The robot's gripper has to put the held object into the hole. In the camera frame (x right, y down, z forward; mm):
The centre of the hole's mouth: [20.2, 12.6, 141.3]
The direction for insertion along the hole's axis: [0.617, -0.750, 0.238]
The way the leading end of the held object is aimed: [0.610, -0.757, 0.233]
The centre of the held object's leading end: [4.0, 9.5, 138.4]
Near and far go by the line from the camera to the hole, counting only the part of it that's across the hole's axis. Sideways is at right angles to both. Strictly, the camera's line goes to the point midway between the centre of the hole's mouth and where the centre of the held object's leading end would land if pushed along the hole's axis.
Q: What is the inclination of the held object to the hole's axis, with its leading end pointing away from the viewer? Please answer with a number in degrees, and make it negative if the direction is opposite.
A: 0
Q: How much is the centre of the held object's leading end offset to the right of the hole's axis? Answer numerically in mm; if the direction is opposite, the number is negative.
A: -14.3
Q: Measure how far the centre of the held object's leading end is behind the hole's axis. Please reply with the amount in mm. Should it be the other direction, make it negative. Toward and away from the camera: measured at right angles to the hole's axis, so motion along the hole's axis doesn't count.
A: -2.7
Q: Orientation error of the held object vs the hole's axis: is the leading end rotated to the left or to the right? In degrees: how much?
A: left, 1°
